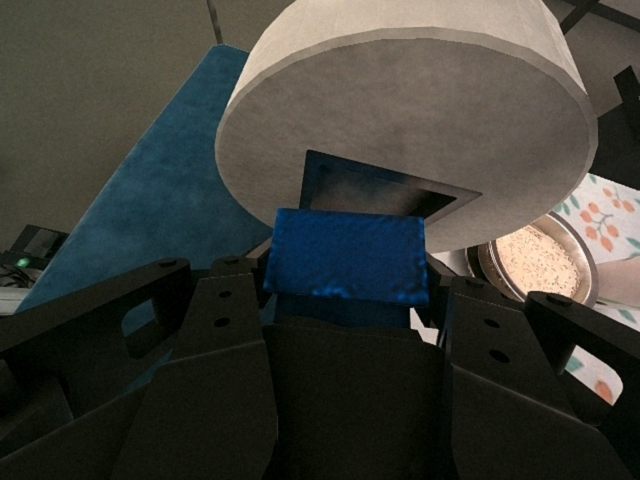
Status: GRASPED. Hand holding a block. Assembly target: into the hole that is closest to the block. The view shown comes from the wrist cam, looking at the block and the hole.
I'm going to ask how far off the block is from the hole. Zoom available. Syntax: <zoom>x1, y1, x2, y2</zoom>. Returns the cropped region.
<zoom>220, 100, 520, 400</zoom>
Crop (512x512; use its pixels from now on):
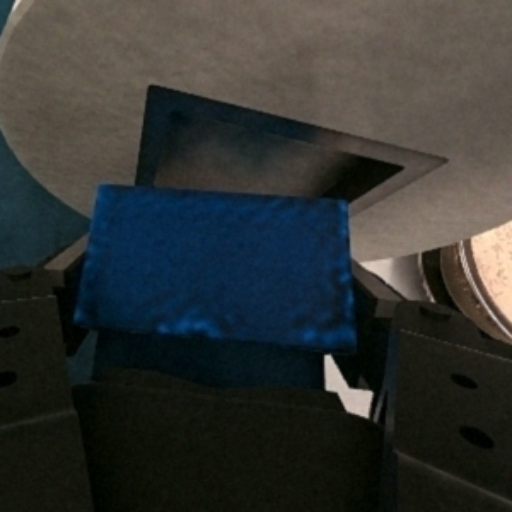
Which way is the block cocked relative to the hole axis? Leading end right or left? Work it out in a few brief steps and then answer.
Leading end at (212, 233)
30 mm back along its center line: (206, 324)
If it were straight, that would be at (200, 323)
The difference has a component of 5.6 px right
At about 3.25 px/mm, that's 5.6 / 3.25 = 1.7 mm
Its back end leans asin(1.7 / 30) = 3° that way, so its leading end points left
Answer: left
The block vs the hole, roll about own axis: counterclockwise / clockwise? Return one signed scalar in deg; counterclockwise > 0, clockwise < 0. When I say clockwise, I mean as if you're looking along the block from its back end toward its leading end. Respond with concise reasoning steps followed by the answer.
Across its leading end, its midline runs from (120, 226) to (308, 241)
Matched to the hole, that would run from (118, 219) to (300, 247)
So it's rolled about 12° counterclockwise
Answer: 12
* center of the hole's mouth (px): (247, 193)
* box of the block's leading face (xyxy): [97, 183, 348, 265]
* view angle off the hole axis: 61°
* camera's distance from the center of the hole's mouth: 12.5 cm
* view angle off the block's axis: 70°
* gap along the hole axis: 16.1 mm
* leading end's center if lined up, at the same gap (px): (243, 236)
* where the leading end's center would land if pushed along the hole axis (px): (217, 191)
